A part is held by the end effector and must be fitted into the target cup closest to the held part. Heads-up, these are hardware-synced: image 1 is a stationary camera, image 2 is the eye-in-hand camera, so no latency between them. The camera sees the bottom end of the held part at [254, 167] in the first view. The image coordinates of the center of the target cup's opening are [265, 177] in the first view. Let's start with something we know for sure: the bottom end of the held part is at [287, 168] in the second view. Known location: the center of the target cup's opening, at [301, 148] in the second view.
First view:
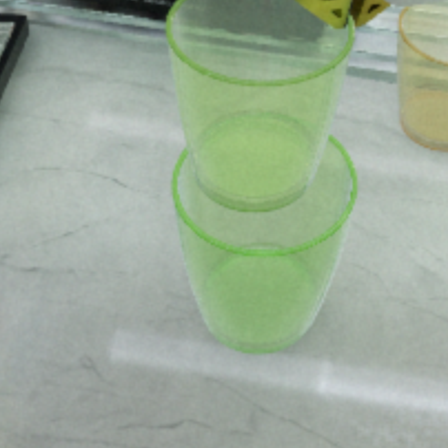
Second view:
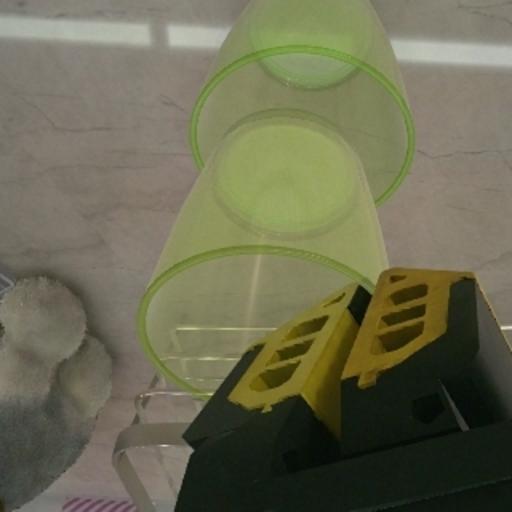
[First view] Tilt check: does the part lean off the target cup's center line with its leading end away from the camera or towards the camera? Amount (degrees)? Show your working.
Leading end at [254, 167]
50 mm back along its center line: [258, 80]
If it were straight, that would be at [258, 82]
The difference has a component of 2.2 px away from the camera
At about 1.64 px/mm, that's 2.2 / 1.64 = 1.3 mm
Its tail end leans asin(1.3 / 50) = 1° that way, so its leading end points towards the camera
=> 1 degree towards
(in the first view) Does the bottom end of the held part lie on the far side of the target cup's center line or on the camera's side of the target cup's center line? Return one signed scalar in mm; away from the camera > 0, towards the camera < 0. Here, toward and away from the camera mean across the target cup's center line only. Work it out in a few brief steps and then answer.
The first view: leading end at [254, 167], target cup at [265, 177]
The second view: leading end at [287, 168], target cup at [301, 148]
Let g be the gap along the axis, d the offset away from the first view's camera, and s the offset to the right in the first view
s ≈ -5.1 mm
In the first view it looks 4.2 mm out along the axis: 0.67 g + 0.74 d + 0.01 s = 4.2
In the second view it looks 7.8 mm out along the axis: 0.61 g - 0.78 d - 0.15 s = 7.8
Solving: g = 8.7 mm, d = -2.2 mm
=> -2.2
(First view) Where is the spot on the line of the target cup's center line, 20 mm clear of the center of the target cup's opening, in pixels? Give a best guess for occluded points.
[267, 145]
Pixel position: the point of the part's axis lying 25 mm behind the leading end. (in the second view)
[282, 214]
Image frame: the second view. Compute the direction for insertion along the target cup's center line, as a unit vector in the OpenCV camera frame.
[0.05, -0.69, 0.72]
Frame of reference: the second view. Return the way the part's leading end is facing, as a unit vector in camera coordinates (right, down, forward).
[0.05, -0.67, 0.74]
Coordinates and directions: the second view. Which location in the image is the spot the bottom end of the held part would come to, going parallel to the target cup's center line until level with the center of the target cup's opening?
[288, 154]
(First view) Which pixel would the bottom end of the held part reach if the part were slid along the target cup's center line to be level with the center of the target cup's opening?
[254, 180]
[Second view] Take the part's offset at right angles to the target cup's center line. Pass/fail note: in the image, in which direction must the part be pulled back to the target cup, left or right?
Right
